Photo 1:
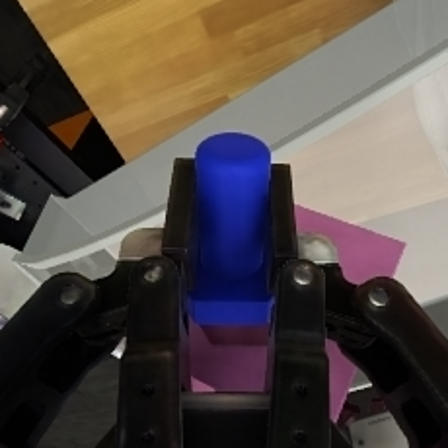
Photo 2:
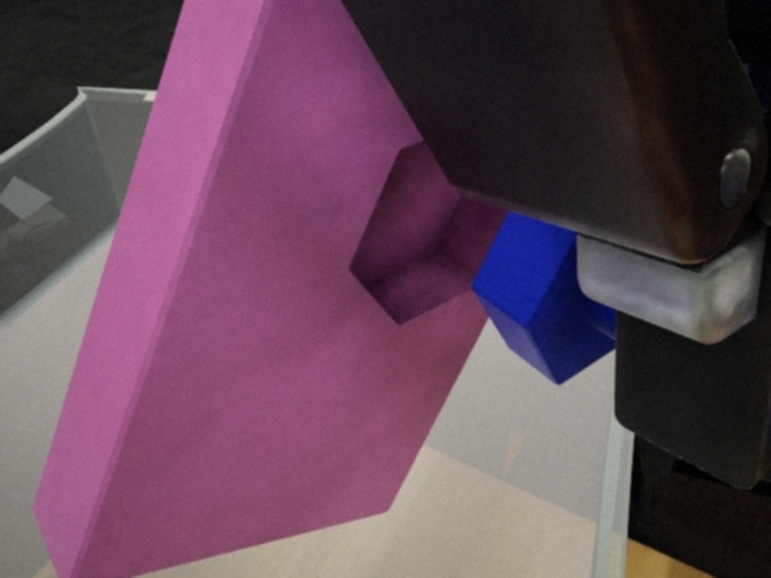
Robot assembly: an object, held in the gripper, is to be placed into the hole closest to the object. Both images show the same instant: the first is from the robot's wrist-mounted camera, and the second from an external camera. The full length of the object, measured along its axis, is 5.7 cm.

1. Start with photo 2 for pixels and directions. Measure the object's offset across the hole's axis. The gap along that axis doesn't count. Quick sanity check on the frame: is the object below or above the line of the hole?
Above
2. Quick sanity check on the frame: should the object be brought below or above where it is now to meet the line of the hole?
Below
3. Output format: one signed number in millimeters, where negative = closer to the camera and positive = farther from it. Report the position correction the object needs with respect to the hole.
3.4
